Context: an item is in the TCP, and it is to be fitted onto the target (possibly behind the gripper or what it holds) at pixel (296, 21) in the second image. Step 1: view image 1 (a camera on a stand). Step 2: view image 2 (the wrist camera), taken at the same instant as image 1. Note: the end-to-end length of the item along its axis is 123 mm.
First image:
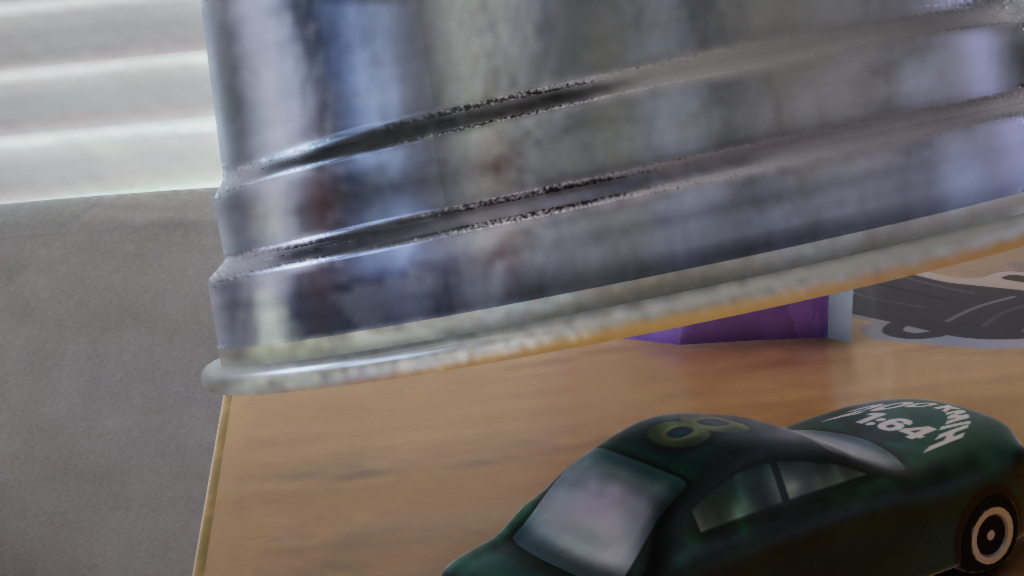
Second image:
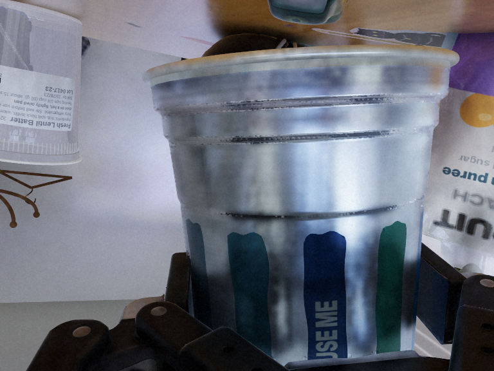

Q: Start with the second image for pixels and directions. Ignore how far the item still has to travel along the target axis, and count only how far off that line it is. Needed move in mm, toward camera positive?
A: -2 mm
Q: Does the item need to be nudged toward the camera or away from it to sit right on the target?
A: Away from it
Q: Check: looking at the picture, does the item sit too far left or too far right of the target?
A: Too far right
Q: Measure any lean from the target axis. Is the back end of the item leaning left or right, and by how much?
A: Right, 13°
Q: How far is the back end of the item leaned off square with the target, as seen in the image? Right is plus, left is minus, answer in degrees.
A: 13°
